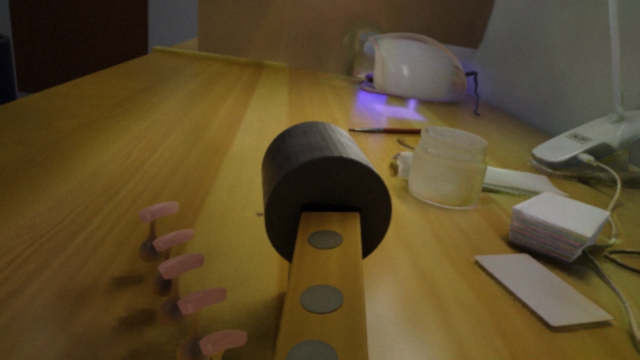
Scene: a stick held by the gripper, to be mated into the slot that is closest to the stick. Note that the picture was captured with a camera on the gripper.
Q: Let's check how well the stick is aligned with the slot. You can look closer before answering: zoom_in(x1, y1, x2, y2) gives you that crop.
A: zoom_in(220, 150, 430, 360)
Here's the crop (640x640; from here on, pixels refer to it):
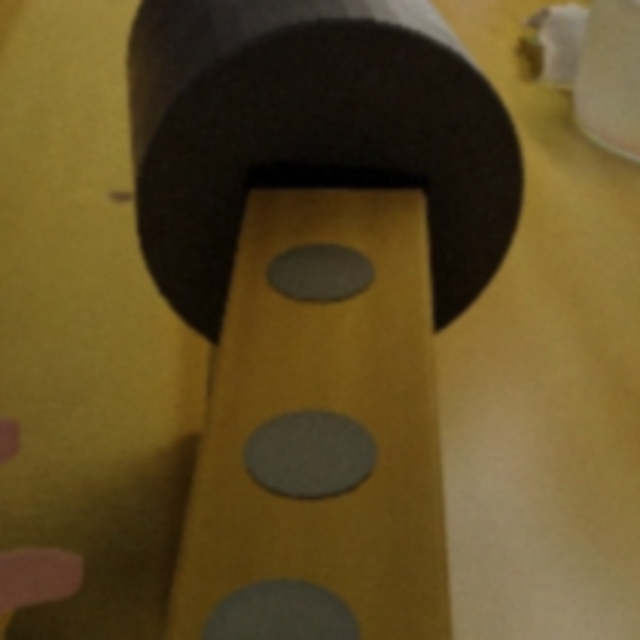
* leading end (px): [336, 219]
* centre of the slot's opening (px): [334, 206]
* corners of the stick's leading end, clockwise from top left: [247, 185], [425, 186], [424, 253], [250, 251]
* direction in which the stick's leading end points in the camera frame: [0.05, -0.40, 0.91]
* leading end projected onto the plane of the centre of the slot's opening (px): [332, 209]
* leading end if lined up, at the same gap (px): [338, 217]
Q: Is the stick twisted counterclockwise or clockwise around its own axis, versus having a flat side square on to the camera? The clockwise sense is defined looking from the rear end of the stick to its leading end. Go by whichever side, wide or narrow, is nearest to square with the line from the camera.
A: counterclockwise
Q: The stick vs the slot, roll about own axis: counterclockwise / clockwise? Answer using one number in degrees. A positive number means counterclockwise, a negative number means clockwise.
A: 9
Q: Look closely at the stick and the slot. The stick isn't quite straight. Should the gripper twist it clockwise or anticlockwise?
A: clockwise
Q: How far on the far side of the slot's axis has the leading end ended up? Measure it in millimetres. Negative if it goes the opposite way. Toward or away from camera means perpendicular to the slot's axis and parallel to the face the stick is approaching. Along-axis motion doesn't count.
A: 0
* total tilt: 11°
